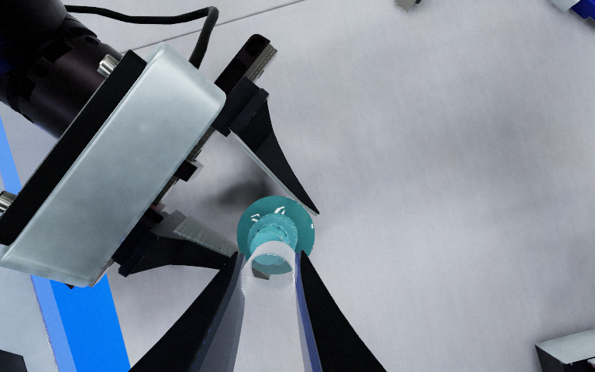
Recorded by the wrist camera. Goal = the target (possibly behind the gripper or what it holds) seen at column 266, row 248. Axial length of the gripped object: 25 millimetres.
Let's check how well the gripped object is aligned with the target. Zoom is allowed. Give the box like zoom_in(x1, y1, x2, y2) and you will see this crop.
zoom_in(220, 210, 350, 340)
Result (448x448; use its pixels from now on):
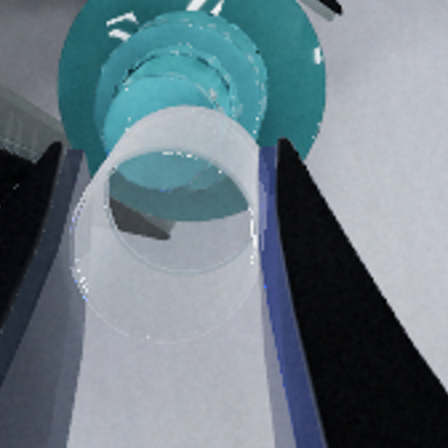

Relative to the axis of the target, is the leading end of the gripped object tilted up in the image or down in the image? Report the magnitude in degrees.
down, 1°

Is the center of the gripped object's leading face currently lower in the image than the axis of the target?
yes

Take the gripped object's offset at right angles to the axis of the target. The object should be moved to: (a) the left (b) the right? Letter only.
a

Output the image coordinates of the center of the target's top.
(160, 132)

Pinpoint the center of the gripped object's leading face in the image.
(186, 189)

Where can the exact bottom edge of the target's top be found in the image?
(160, 192)

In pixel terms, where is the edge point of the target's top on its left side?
(101, 132)

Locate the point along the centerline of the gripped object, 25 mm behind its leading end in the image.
(164, 245)

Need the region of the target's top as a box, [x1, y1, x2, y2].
[102, 74, 217, 191]

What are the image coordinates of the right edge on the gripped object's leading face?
(270, 190)

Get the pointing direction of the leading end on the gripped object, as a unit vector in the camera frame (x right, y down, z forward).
[0.01, 0.05, 1.00]

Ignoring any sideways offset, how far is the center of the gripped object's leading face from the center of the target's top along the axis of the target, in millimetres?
Hard to tell from nearly end-on: probably 0 to 6 mm. A look from the side would help.

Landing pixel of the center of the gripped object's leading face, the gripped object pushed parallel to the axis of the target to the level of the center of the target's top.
(187, 186)
